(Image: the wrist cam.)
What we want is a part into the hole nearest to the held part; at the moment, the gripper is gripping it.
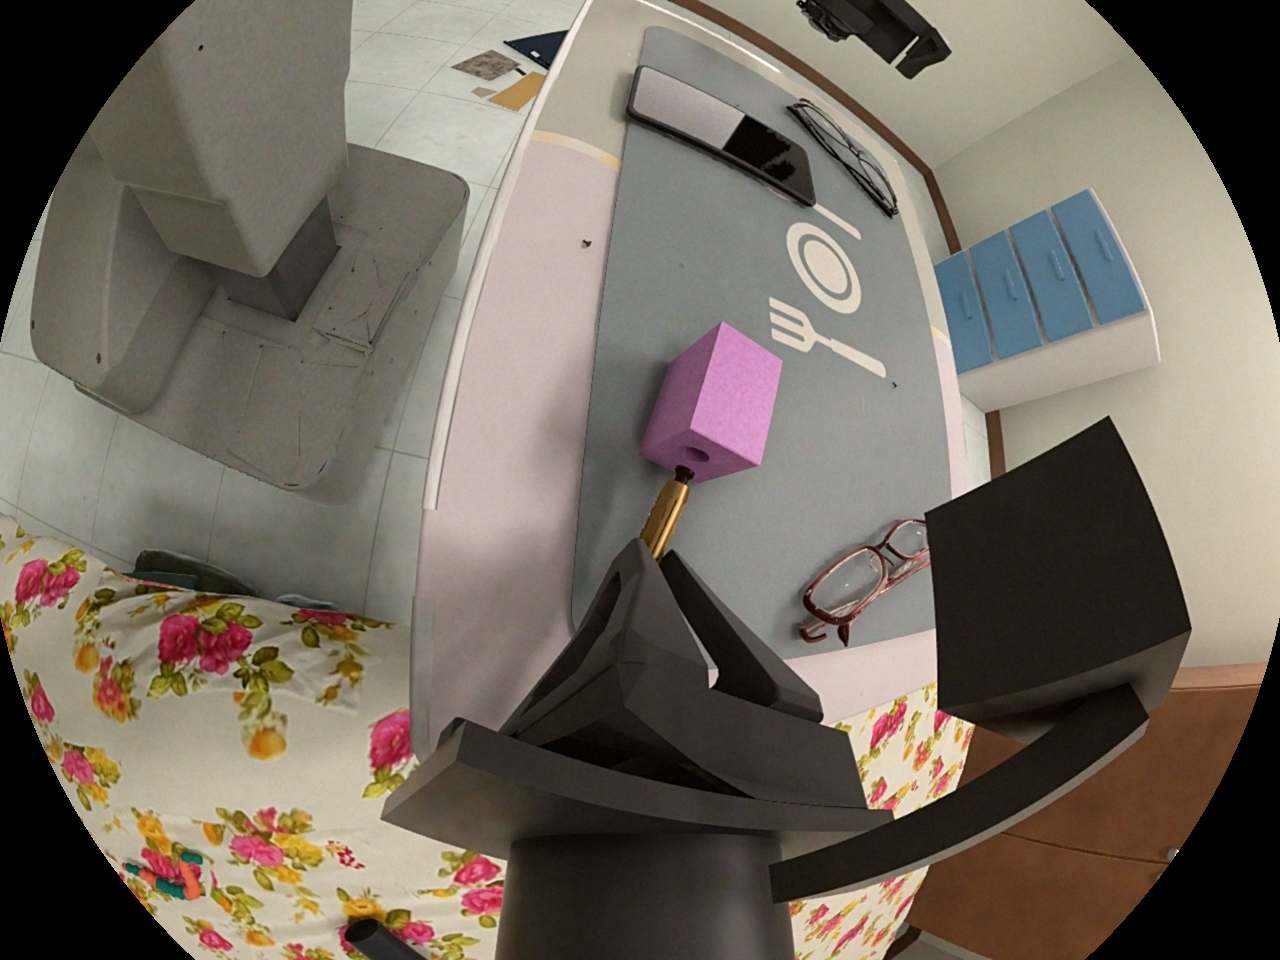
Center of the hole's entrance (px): (693, 454)
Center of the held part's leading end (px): (685, 469)
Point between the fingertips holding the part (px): (645, 556)
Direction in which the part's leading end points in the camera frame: [0.42, -0.86, 0.29]
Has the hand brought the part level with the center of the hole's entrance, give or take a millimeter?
No
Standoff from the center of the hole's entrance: 6.1 mm
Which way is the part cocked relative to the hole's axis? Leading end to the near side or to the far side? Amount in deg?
Far side, 0.5°
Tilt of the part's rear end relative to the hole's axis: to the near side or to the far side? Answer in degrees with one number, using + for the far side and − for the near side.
-0.5
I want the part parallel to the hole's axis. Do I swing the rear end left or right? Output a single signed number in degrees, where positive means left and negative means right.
-6.8
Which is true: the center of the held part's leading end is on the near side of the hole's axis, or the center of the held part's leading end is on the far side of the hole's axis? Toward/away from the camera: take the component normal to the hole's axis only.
Far side
